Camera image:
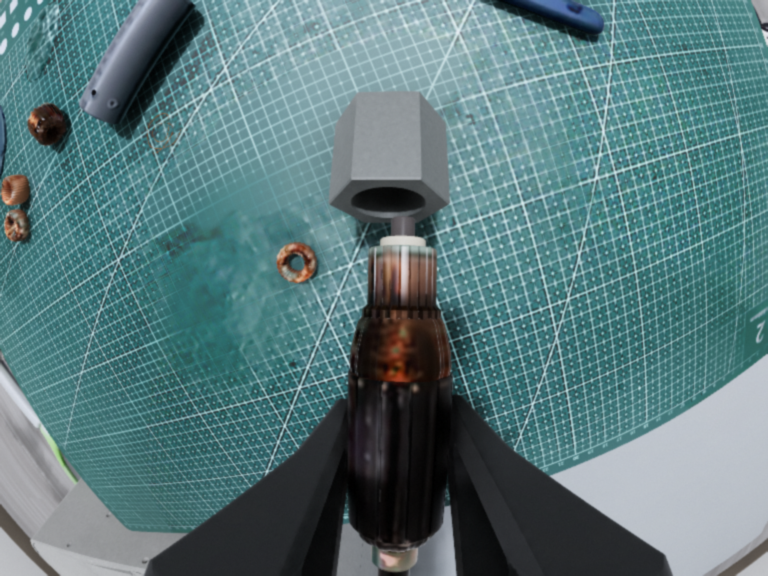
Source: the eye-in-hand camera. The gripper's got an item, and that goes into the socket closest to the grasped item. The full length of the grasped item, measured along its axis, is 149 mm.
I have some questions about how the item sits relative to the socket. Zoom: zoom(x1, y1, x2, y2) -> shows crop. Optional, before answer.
zoom(190, 110, 610, 530)
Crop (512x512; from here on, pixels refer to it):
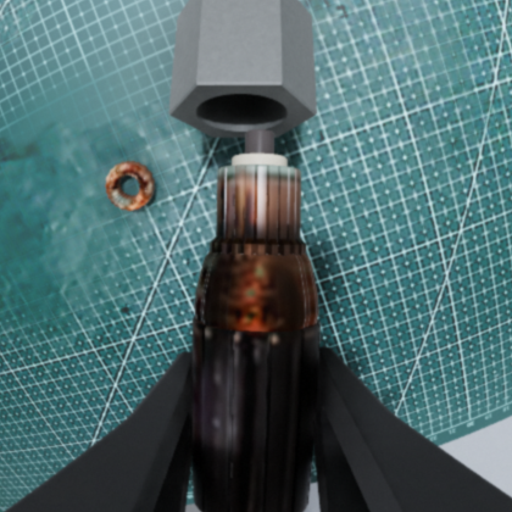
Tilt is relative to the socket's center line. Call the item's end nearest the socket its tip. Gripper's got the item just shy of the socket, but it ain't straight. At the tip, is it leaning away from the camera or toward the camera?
Toward
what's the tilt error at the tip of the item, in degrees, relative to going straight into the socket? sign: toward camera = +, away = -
+9°
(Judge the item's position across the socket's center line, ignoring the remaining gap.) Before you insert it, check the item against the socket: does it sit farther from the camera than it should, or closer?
Farther
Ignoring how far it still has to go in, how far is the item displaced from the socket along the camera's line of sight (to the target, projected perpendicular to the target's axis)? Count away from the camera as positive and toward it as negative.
+4 mm
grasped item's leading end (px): (259, 131)
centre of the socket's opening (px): (242, 114)
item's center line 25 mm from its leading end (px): (258, 239)
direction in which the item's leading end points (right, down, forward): [0.02, -1.00, 0.03]
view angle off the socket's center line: 66°
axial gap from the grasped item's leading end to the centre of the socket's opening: 2 mm
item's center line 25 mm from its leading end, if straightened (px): (258, 238)
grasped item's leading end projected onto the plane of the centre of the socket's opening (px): (259, 122)
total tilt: 9°
